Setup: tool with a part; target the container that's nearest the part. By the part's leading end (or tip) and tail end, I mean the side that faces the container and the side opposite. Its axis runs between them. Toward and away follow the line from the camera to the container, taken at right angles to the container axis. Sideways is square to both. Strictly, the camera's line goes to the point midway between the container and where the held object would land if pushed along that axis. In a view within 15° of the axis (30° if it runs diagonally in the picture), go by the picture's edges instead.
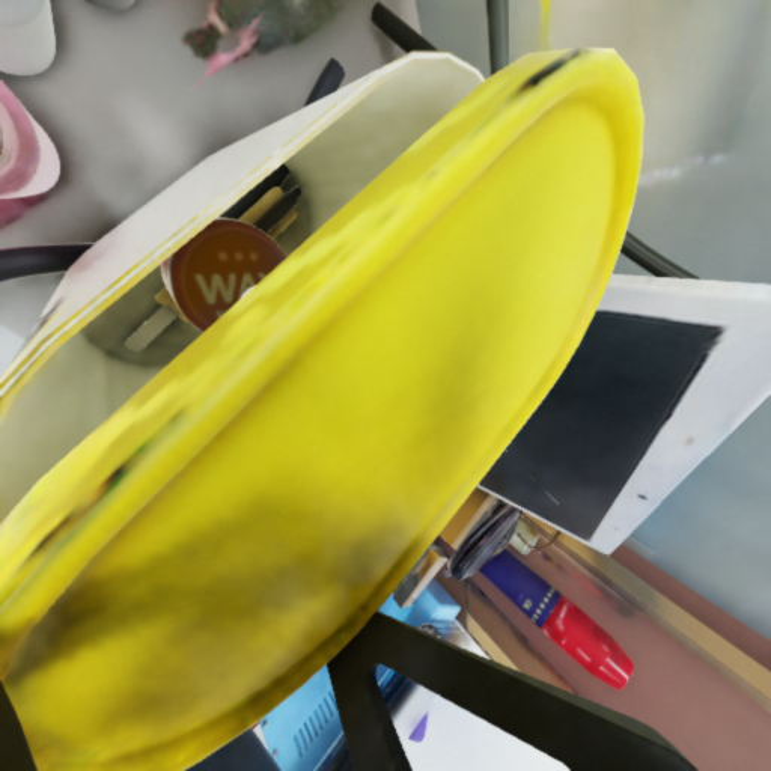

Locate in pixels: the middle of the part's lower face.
[409, 407]
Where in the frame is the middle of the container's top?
[346, 342]
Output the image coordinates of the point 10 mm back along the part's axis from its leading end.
[440, 428]
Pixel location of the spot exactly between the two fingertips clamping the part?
[231, 637]
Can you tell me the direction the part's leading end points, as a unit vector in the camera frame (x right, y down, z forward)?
[-0.64, -0.43, 0.64]
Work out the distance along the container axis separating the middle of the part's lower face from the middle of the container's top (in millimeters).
24
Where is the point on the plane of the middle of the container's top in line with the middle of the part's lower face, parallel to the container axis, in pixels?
[350, 368]
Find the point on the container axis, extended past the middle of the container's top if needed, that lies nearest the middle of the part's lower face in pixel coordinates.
[408, 378]
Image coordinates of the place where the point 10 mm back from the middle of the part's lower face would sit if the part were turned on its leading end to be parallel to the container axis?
[441, 428]
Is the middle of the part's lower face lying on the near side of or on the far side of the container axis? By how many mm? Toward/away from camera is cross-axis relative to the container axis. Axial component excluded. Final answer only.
6 mm to the far side
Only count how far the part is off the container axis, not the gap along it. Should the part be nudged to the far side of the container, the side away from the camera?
No
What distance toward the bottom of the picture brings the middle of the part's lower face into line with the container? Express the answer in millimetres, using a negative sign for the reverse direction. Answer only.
-6
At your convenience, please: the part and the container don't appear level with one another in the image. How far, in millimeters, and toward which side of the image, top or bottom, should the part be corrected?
Toward the top, 6 mm
